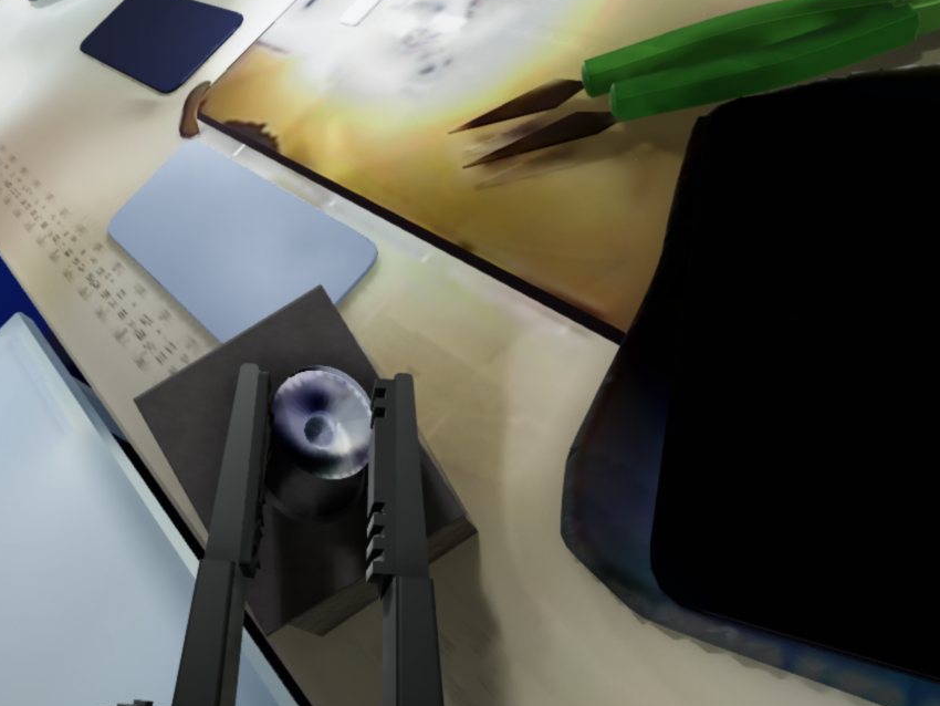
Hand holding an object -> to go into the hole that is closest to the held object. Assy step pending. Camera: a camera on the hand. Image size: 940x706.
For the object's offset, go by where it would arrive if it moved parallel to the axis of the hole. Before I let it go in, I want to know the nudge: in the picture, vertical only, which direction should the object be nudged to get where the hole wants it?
Down
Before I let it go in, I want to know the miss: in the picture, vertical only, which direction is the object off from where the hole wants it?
Up
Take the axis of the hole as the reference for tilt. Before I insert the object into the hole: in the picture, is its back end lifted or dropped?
Dropped
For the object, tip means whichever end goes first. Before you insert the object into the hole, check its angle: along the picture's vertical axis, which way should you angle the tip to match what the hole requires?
Down
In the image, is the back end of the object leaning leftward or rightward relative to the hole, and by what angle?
Leftward, 2°
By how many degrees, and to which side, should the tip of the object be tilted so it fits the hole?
2° to the left
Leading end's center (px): [326, 416]
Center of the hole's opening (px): [307, 461]
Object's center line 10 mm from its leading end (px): [325, 430]
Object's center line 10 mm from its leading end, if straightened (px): [326, 418]
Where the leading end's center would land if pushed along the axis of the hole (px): [326, 416]
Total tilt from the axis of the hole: 14 degrees
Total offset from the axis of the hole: 11.4 mm
